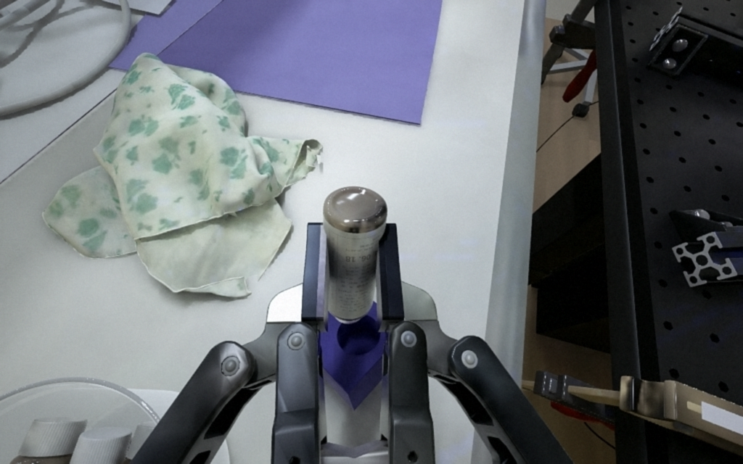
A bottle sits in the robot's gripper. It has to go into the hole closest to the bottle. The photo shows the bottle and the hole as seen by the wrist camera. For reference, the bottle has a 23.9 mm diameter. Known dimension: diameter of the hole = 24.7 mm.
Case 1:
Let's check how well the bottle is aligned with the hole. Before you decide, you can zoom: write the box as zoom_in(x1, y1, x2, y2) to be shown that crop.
zoom_in(230, 120, 490, 380)
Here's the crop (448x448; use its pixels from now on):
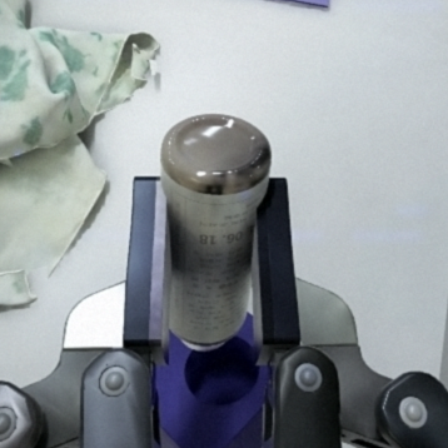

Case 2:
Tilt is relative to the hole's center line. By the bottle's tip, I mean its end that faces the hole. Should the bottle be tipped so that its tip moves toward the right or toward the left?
Its tip should move toward the right.

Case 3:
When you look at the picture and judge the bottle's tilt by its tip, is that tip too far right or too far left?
The tip is too far left.

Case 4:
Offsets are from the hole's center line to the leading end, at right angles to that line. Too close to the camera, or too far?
Too far.

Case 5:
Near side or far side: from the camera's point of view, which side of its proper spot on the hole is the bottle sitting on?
Far side
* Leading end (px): (204, 327)
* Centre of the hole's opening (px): (221, 368)
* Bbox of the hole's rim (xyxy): [184, 334, 259, 404]
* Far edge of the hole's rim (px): (213, 336)
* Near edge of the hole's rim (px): (230, 403)
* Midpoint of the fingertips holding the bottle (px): (211, 195)
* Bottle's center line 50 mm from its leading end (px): (212, 209)
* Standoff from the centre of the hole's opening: 23.2 mm
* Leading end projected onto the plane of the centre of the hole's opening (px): (213, 365)
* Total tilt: 10°
